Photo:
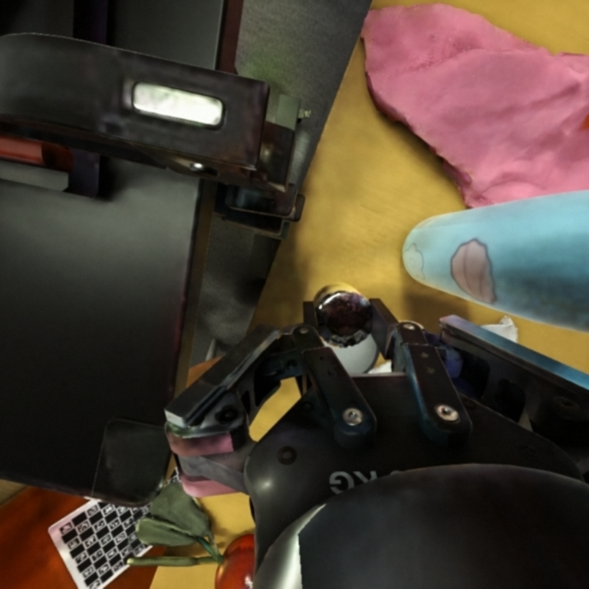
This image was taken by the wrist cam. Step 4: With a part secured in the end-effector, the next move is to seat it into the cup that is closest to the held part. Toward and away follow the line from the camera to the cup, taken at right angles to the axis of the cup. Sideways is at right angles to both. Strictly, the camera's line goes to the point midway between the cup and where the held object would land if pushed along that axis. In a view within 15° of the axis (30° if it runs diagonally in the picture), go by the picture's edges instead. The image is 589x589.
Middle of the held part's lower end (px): (337, 307)
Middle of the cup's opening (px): (342, 348)
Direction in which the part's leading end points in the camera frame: [0.03, -0.21, 0.98]
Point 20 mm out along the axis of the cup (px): (347, 359)
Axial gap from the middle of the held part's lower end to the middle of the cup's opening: 0.72 cm
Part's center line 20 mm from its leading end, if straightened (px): (341, 315)
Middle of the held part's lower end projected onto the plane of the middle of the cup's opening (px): (336, 305)
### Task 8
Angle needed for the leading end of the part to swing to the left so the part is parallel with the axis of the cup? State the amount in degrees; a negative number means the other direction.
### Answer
0
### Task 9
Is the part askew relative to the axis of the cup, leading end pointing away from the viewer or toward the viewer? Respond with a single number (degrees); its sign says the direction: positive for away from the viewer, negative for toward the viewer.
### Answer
-1
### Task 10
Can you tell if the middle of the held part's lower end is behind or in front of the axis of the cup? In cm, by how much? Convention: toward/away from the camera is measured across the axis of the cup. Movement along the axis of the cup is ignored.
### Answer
3.39 cm in front
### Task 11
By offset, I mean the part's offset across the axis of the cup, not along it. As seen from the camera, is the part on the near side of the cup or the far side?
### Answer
near
